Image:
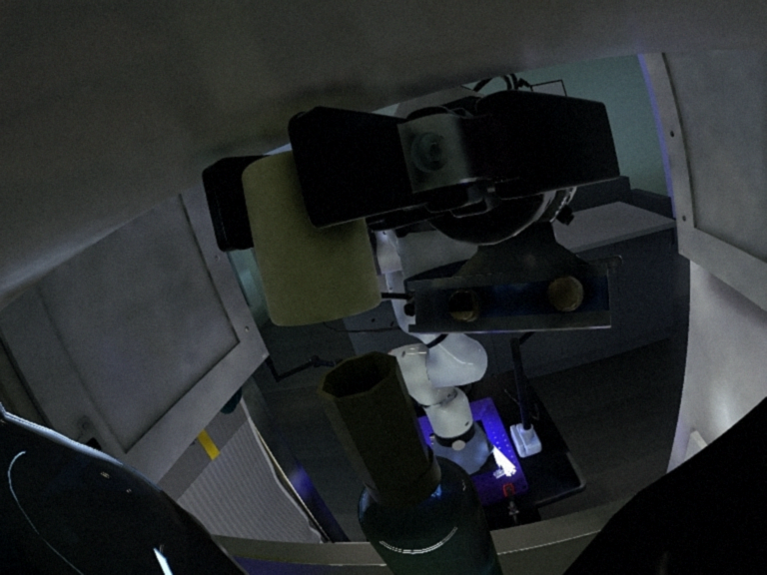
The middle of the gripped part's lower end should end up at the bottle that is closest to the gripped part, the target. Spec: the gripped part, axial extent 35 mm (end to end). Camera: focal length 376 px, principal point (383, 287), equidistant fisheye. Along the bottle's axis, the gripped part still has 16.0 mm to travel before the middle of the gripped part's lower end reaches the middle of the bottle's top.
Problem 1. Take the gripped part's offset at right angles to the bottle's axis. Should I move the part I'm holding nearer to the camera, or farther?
I should move it nearer.

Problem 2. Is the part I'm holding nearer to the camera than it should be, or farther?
It's farther than it should be.

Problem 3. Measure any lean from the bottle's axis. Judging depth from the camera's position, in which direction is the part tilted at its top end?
Away from the camera's position

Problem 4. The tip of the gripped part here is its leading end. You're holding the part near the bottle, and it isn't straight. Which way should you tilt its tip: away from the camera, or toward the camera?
away

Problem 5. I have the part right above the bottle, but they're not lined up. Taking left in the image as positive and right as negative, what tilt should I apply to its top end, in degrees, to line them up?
10°

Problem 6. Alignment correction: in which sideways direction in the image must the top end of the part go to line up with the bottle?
Left
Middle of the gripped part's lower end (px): (327, 313)
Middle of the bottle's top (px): (356, 374)
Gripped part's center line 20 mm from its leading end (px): (310, 225)
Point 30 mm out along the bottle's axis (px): (310, 254)
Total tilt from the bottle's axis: 14°
